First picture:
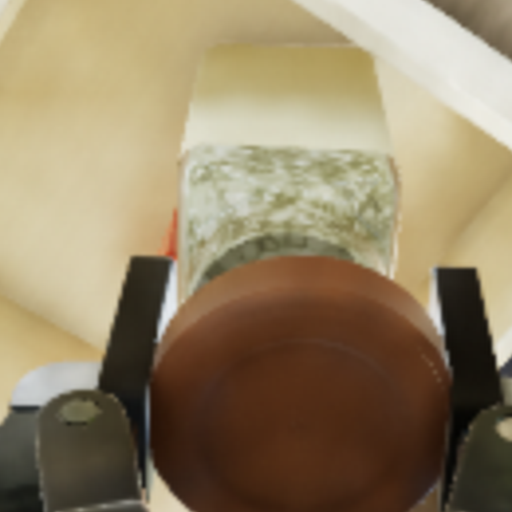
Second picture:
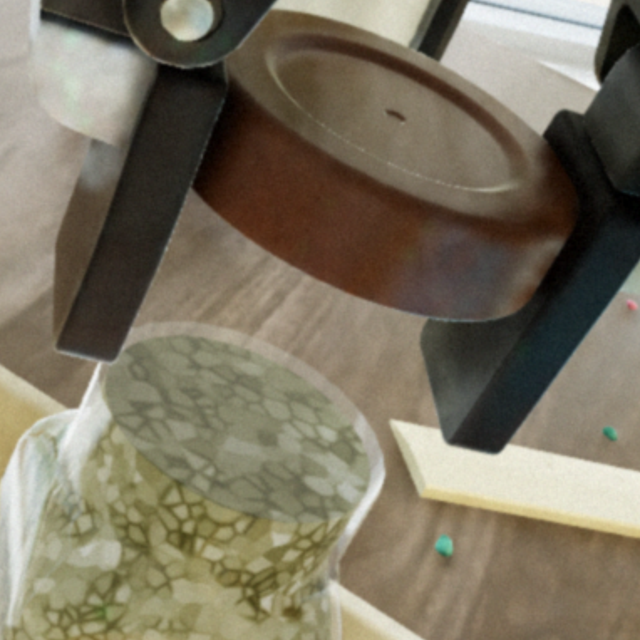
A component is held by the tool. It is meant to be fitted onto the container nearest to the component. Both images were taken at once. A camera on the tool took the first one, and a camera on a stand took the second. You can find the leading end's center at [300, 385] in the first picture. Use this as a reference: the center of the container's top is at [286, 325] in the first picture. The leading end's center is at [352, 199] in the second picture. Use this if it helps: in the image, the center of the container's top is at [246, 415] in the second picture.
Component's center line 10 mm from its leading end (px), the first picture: [300, 424]
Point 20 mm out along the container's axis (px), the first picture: [285, 389]
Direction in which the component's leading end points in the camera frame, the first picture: [0.00, -0.48, 0.88]
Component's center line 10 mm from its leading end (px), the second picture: [391, 122]
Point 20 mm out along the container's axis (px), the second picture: [314, 279]
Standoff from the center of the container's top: 28 mm
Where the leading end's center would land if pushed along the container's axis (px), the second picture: [256, 390]
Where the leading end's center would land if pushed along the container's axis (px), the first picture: [299, 296]
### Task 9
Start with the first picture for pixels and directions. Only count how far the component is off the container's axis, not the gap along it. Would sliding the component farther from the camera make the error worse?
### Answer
No
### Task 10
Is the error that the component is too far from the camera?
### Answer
No
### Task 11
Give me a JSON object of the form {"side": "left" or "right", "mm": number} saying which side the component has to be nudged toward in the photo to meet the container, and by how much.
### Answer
{"side": "left", "mm": 2}
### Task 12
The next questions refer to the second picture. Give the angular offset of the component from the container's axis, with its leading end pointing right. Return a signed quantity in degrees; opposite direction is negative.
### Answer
-0.3
